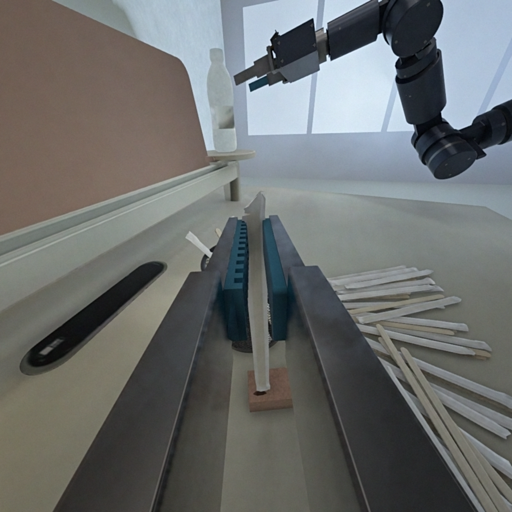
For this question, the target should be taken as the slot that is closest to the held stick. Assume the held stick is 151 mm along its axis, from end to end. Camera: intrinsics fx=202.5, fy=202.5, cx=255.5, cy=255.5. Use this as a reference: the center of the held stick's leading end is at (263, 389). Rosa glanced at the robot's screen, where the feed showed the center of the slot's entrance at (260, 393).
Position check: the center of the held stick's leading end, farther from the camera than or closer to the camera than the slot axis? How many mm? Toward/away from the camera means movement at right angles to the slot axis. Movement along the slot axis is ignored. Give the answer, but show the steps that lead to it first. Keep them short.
Leading end at (263, 389), slot at (260, 393)
Gap along the axis ≈ 17.4 mm
Pushed straight in, it lands at (263, 400)
Its miss has a component of 7.2 px closer to the camera
Scale that way ≈ 1.35 px/mm
Offset = 7.2 / 1.35 = 5.3 mm
Answer: closer, 5.3 mm

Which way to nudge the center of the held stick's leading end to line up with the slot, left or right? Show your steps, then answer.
Leading end at (263, 389), slot at (260, 393)
Gap along the axis ≈ 17.4 mm
Pushed straight in, it lands at (263, 400)
Its miss has a component of 3.2 px right
Scale that way ≈ 1.21 px/mm
Offset = 3.2 / 1.21 = 2.6 mm
Answer: left

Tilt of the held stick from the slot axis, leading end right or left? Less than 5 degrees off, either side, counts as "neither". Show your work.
Leading end at (263, 389)
50 mm back along its center line: (261, 351)
If it were straight, that would be at (262, 350)
The difference has a component of 1.2 px left
At about 1.56 px/mm, that's 1.2 / 1.56 = 0.8 mm
Its rear end leans asin(0.8 / 50) = 1° that way, so its leading end points right
Answer: neither
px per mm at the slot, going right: 1.2
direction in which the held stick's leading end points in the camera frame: [0.04, 0.84, 0.54]
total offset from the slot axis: 5.9 mm
